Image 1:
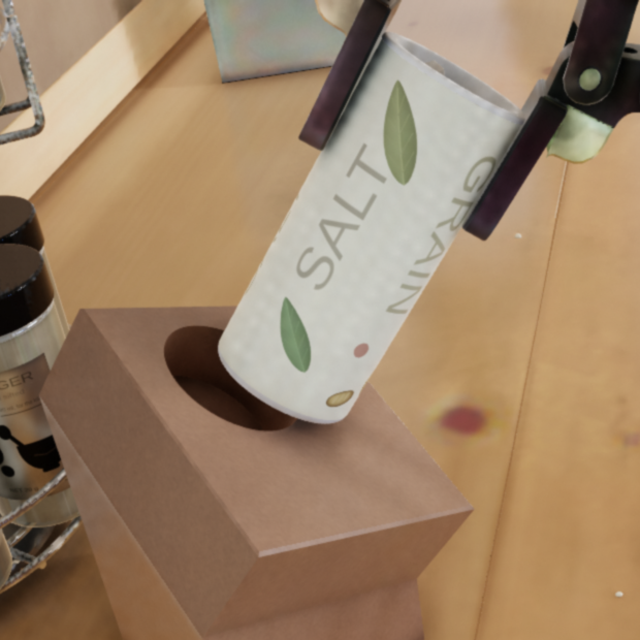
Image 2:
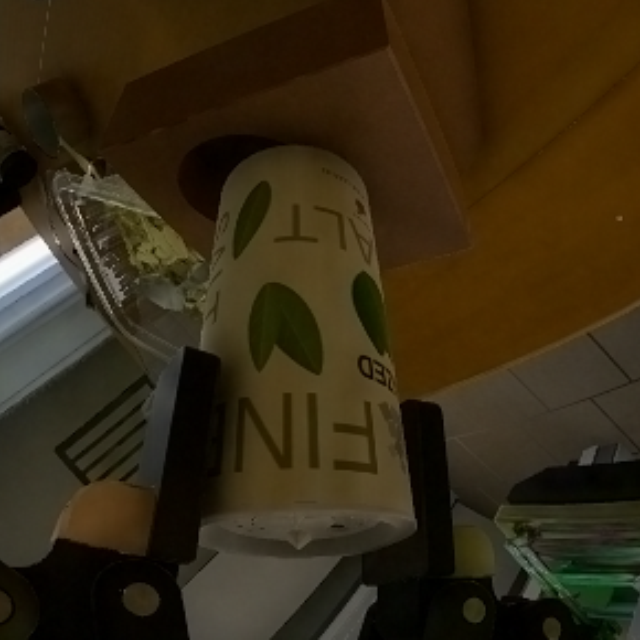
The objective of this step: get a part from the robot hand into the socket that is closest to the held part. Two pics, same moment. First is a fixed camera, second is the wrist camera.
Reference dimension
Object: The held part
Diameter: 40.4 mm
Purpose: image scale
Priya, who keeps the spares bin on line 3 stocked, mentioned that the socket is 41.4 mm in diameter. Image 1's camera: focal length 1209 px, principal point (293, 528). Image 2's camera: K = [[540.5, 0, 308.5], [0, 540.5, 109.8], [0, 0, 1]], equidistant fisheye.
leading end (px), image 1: (280, 382)
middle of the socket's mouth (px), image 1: (233, 376)
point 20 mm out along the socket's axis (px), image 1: (267, 321)
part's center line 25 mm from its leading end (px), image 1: (324, 306)
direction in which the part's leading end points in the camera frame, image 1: [-0.47, 0.76, 0.45]
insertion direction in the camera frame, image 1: [-0.47, 0.66, 0.59]
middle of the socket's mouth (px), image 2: (249, 187)
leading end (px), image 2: (294, 200)
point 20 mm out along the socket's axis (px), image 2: (241, 245)
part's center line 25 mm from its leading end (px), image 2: (294, 267)
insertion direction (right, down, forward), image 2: [0.03, -0.65, 0.76]
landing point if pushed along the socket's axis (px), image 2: (294, 191)
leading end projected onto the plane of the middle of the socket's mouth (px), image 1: (275, 390)
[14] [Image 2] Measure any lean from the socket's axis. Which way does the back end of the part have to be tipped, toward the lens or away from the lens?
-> Away from the lens
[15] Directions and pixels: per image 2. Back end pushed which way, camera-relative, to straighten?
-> Away from the camera.
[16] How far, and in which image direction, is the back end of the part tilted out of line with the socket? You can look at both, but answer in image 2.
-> 1.8° to the right
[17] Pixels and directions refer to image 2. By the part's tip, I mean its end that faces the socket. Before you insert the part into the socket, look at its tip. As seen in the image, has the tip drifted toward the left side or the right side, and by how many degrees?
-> The left side, 1.8 degrees
